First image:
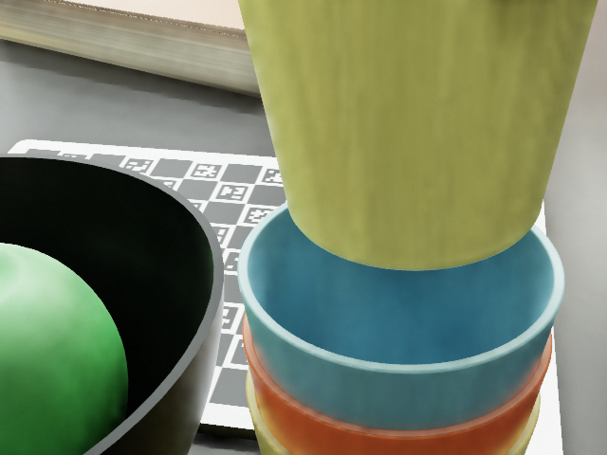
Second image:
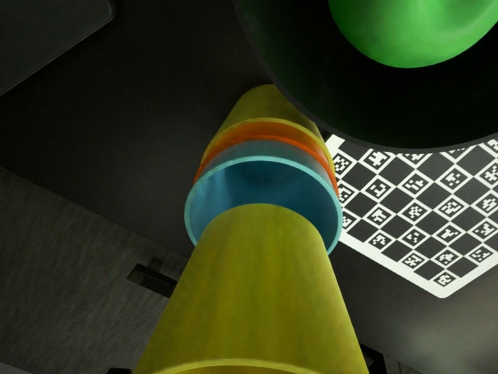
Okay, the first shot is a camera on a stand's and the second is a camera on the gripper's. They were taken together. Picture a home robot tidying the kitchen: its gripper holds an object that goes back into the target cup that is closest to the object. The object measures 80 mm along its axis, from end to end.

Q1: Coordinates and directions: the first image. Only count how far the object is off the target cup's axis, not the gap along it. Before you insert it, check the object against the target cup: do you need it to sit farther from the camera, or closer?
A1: Closer
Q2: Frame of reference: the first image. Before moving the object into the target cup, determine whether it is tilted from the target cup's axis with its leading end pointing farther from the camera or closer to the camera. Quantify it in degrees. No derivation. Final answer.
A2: 1 deg farther
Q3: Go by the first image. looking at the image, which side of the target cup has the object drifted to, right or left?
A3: right
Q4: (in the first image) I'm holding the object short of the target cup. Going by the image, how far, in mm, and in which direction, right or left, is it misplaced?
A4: 3 mm, right
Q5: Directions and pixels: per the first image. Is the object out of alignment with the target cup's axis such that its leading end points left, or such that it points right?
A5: right
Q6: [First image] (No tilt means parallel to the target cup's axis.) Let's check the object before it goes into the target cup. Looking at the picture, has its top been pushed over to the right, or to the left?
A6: Left
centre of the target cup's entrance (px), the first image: (398, 259)
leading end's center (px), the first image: (412, 199)
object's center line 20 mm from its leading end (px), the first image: (413, 122)
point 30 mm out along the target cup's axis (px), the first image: (403, 150)
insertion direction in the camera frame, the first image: [0.03, 0.83, 0.56]
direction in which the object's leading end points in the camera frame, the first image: [0.06, 0.82, 0.57]
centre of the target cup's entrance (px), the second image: (262, 224)
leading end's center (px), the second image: (261, 252)
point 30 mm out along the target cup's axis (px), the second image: (258, 270)
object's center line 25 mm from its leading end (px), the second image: (258, 294)
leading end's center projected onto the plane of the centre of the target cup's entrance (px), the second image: (262, 229)
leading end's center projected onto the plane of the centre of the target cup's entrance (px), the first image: (409, 255)
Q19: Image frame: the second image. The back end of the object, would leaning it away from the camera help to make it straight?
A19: Yes
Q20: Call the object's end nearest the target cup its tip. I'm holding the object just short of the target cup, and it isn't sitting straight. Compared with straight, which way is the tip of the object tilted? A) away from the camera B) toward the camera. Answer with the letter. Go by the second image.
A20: A
